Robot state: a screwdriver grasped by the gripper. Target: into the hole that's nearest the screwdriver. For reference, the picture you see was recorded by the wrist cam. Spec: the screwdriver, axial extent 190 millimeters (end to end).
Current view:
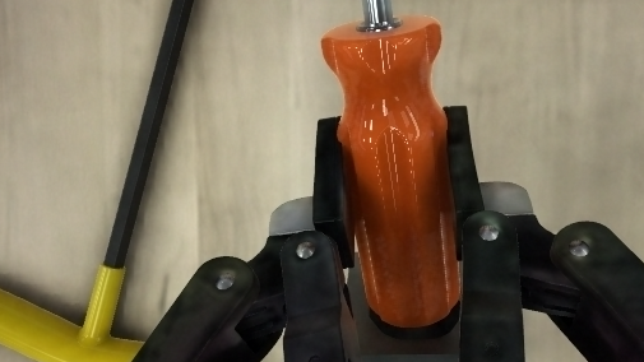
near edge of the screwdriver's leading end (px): (415, 331)
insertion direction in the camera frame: [0.03, 0.87, 0.49]
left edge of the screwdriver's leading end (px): (373, 306)
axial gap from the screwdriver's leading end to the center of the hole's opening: 2.3 mm
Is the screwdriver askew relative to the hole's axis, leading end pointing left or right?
right
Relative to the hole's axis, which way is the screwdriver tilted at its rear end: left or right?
left
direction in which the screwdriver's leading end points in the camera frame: [0.12, 0.86, 0.50]
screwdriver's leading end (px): (414, 303)
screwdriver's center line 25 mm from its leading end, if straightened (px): (414, 236)
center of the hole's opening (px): (415, 309)
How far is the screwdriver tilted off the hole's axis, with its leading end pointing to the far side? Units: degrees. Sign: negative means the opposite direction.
1
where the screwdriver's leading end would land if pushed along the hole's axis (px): (414, 309)
